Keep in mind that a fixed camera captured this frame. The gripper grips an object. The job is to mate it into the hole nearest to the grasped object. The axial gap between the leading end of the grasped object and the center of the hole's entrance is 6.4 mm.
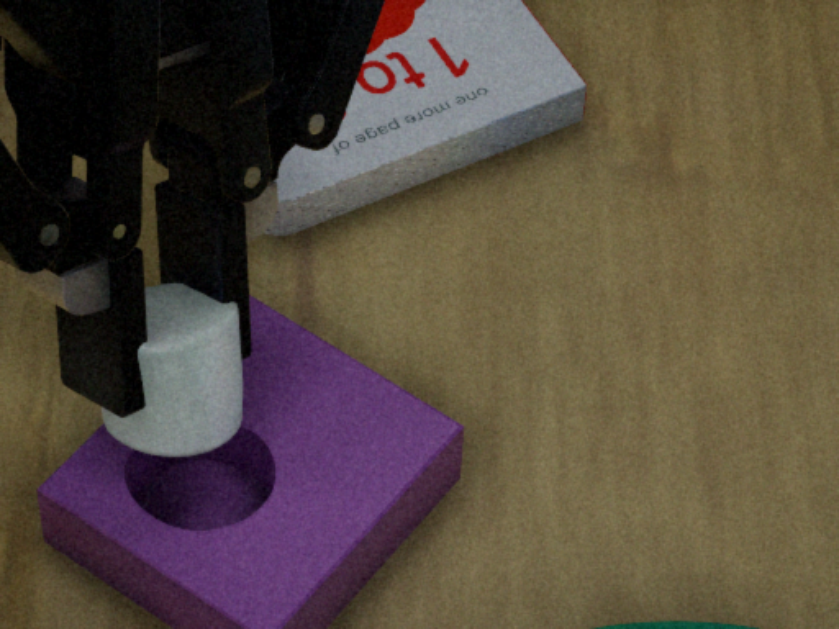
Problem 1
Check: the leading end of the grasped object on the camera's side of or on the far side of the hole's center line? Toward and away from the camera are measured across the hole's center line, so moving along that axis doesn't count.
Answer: Far side
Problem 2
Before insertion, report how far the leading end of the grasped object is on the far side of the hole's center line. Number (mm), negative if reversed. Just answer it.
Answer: 7.6
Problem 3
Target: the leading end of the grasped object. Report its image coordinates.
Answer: [174, 428]
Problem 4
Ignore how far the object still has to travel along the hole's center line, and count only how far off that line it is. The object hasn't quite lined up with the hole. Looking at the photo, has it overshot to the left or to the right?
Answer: It has overshot to the left.
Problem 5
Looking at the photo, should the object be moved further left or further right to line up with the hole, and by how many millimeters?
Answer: Further right, 4.9 mm
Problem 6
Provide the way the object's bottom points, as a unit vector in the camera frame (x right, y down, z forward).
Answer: [0.00, 0.87, 0.50]
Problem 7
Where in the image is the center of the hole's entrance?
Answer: [199, 473]
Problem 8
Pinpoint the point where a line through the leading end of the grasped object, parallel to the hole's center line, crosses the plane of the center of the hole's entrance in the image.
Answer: [175, 445]
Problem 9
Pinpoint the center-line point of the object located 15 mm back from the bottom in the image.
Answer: [170, 368]
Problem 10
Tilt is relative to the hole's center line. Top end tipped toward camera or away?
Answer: away
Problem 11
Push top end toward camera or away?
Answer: toward
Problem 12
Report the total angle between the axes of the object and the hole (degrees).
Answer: 22
